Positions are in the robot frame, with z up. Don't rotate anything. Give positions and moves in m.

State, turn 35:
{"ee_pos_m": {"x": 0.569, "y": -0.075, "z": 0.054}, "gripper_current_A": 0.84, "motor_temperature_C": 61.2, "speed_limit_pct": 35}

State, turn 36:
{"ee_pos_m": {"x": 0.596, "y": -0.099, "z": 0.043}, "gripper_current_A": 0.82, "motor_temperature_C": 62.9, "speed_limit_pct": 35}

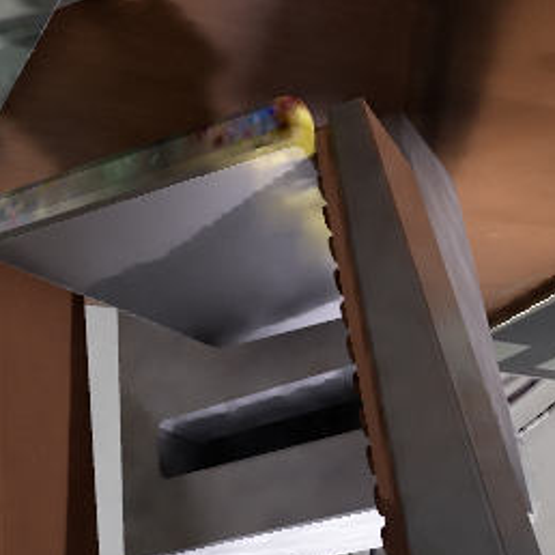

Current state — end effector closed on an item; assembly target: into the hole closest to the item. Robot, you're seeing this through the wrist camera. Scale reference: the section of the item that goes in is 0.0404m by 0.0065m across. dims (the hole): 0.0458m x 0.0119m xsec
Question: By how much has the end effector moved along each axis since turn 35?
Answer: {"x": 0.027, "y": -0.024, "z": -0.011}
